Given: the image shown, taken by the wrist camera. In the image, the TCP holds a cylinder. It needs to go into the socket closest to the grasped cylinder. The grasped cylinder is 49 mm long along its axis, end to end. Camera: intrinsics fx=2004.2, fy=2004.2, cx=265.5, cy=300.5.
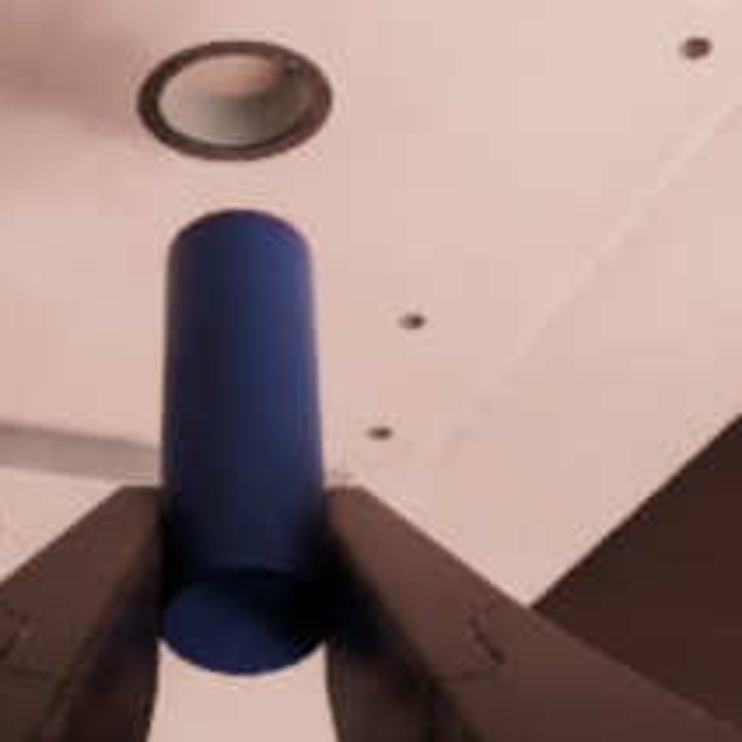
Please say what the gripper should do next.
Swing the cylinder's tail end 13.5 degrees farther from the camera, pivoting on its leading end. Move the cylinder 2.3 mm closer to the camera. Then slide it straight in.
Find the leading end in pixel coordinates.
(239, 261)
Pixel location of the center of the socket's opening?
(235, 103)
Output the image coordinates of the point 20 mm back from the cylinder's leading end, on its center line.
(240, 394)
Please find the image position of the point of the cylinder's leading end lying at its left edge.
(165, 263)
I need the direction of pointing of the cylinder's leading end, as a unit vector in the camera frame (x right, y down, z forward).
[-0.01, -0.69, 0.72]
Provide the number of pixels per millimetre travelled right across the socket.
8.9
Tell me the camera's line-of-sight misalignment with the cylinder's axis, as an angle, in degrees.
42.4
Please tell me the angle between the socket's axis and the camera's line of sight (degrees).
51.4
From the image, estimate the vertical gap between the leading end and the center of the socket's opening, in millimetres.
19.9
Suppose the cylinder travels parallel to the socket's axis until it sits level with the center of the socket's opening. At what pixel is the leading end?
(233, 116)
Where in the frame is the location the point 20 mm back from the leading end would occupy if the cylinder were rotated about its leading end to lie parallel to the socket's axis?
(245, 422)
